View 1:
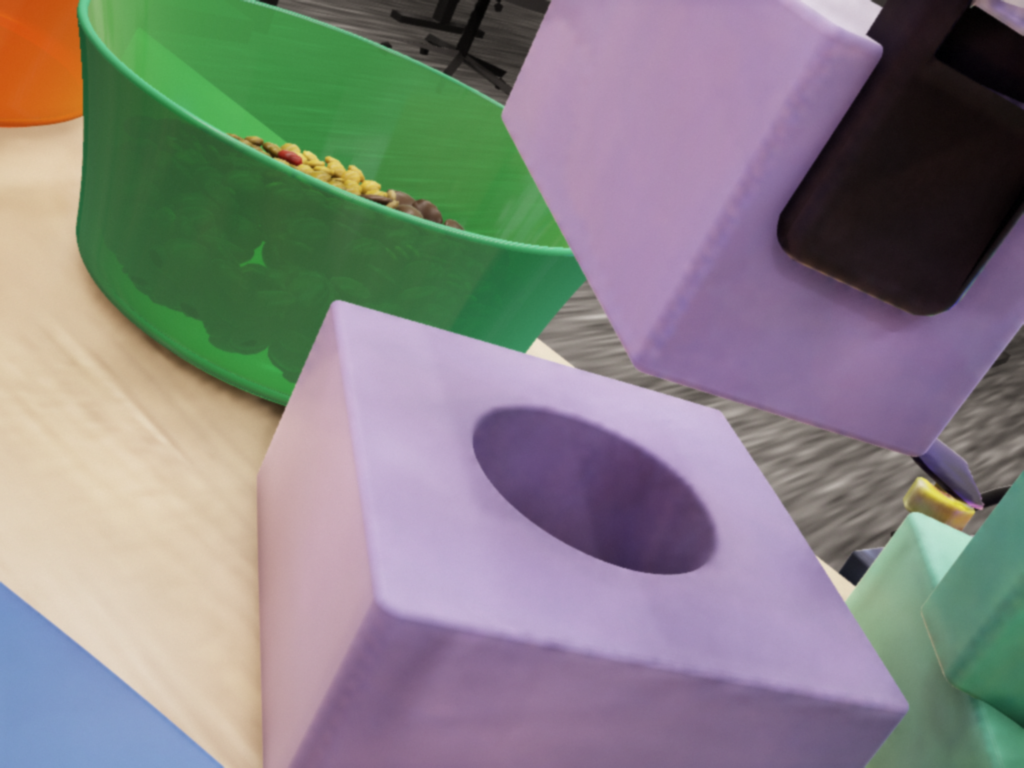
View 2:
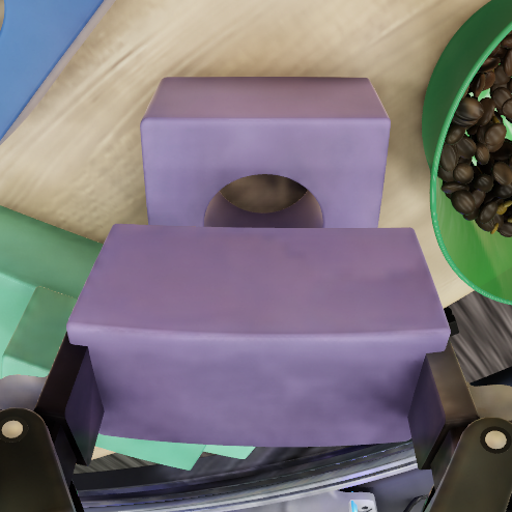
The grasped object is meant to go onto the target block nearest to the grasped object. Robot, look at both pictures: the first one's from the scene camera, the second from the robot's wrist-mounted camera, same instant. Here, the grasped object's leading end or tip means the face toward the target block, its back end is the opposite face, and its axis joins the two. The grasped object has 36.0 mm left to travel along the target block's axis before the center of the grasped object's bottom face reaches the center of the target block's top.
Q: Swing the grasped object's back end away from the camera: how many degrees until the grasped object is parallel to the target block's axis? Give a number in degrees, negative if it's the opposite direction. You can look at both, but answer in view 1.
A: 1
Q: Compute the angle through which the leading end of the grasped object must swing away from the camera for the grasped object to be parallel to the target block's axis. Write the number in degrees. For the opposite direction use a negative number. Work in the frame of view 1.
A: -1
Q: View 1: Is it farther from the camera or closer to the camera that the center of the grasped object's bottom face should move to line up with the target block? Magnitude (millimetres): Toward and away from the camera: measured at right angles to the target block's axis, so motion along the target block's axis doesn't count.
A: farther, 3.4 mm
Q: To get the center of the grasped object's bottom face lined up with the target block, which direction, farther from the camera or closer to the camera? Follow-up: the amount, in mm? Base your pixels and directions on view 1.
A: farther, 3.4 mm
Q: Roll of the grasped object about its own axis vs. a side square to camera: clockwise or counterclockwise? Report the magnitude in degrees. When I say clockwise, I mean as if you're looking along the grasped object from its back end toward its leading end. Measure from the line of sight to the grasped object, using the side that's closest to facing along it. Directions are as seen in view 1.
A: counterclockwise, 29°
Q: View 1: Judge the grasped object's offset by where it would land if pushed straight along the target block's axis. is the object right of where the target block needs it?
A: no
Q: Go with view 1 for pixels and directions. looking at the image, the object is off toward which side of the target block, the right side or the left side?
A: the left side
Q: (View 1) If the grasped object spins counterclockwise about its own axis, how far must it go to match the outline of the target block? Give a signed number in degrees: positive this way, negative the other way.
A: 0
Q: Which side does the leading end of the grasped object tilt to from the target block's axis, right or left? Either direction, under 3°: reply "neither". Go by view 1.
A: neither
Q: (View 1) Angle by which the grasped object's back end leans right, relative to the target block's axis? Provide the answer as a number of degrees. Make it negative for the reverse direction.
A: 1
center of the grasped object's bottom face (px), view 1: (678, 263)
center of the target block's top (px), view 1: (595, 482)
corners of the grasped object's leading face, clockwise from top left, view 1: (496, 117), (707, 196), (929, 465), (632, 375)
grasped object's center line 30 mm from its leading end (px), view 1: (793, 53)
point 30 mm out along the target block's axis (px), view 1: (689, 310)
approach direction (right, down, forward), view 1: [-0.40, 0.82, 0.41]
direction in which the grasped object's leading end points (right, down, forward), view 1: [-0.41, 0.81, 0.42]
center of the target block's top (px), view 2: (263, 227)
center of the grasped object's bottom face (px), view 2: (261, 285)
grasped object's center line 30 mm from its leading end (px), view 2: (258, 370)
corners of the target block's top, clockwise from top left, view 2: (137, 117), (393, 118), (365, 312), (156, 309)
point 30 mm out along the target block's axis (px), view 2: (264, 286)
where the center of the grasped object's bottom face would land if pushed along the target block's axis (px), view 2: (261, 213)
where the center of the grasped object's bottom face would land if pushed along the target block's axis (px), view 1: (565, 477)
